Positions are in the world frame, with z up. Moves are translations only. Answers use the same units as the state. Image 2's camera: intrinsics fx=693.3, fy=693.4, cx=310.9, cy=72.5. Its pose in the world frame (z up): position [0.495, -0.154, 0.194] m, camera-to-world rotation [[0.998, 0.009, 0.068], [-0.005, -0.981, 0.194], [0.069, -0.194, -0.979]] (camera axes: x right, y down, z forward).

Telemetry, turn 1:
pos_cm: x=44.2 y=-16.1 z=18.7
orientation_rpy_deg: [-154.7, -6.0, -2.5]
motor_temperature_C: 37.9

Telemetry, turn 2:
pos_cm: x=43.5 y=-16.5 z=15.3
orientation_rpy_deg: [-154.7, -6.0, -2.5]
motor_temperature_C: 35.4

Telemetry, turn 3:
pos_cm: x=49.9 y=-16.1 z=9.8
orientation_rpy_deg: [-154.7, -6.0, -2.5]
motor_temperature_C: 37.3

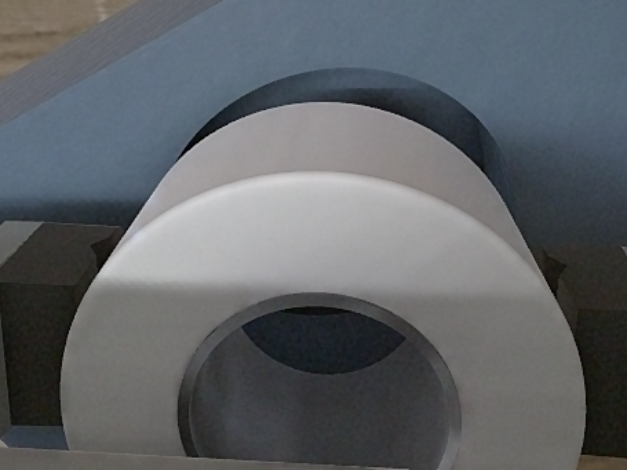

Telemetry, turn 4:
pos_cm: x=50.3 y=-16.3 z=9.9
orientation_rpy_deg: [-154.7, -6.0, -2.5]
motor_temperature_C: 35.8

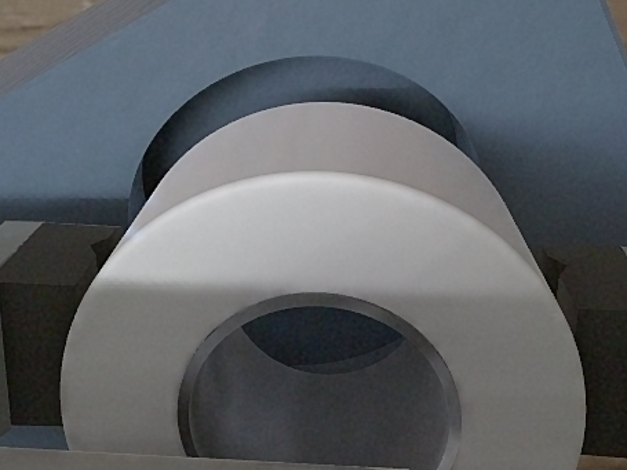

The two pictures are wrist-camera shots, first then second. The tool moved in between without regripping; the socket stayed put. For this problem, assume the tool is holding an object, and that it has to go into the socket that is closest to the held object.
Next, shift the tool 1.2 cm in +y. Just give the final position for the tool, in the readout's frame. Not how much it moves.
x=50.3 y=-15.1 z=9.9
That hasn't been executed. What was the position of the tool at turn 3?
x=49.9 y=-16.1 z=9.8
